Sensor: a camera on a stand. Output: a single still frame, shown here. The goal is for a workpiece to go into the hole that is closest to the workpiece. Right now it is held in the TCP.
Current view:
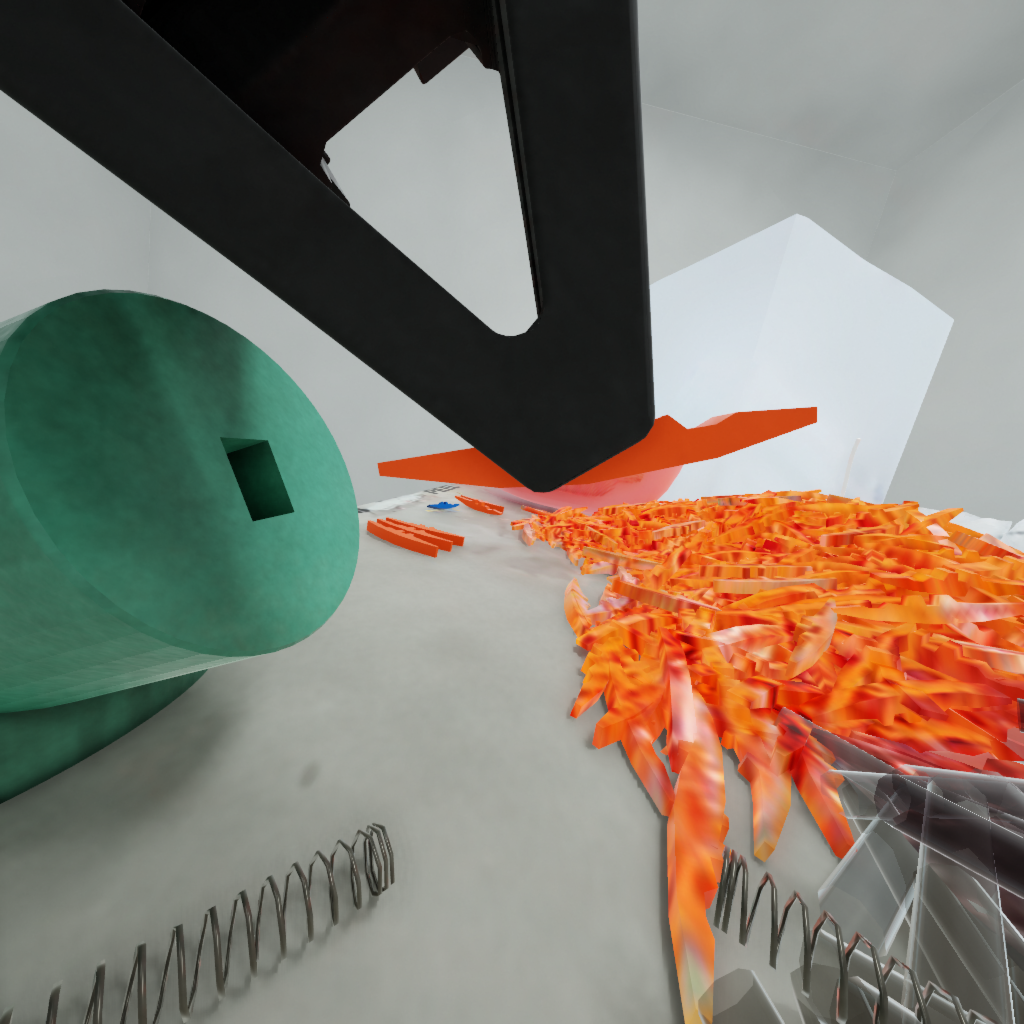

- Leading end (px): (388, 469)
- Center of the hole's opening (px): (260, 478)
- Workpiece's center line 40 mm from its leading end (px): (723, 422)
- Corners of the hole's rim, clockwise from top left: (219, 437), (267, 440), (294, 512), (252, 521)
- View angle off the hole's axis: 51.3°
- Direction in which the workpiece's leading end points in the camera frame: [-0.99, 0.12, 0.10]
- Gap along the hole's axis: 21 mm
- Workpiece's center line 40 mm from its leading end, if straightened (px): (715, 370)
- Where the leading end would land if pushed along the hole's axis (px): (242, 513)
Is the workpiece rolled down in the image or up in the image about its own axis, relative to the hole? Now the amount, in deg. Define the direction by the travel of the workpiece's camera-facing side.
Down, 0.9°
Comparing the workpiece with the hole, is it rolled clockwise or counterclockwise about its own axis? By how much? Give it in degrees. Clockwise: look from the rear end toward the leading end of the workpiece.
Counterclockwise, 0.9°
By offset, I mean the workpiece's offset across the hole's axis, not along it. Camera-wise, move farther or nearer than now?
Farther
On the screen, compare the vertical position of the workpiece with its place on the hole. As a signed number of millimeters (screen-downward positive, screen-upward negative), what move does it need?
-4 mm
